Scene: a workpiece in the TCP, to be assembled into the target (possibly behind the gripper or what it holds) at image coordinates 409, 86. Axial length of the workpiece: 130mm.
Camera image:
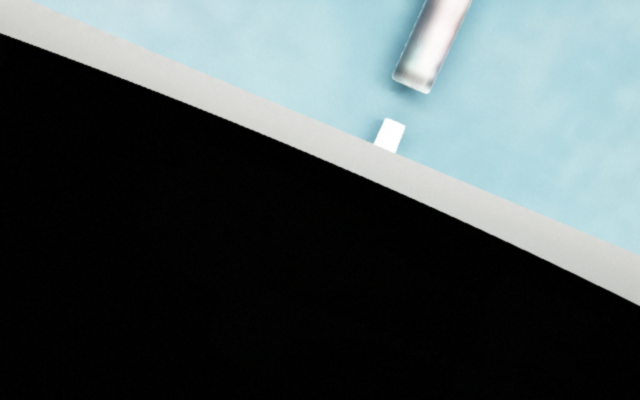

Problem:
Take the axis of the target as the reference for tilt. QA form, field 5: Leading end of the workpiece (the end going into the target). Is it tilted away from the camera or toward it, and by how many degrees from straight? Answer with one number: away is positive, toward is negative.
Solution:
8°
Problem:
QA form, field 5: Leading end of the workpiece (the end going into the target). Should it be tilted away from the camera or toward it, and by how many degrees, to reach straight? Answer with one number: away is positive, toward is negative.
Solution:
-8°
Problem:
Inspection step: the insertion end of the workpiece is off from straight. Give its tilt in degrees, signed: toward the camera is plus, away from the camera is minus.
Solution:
-8°
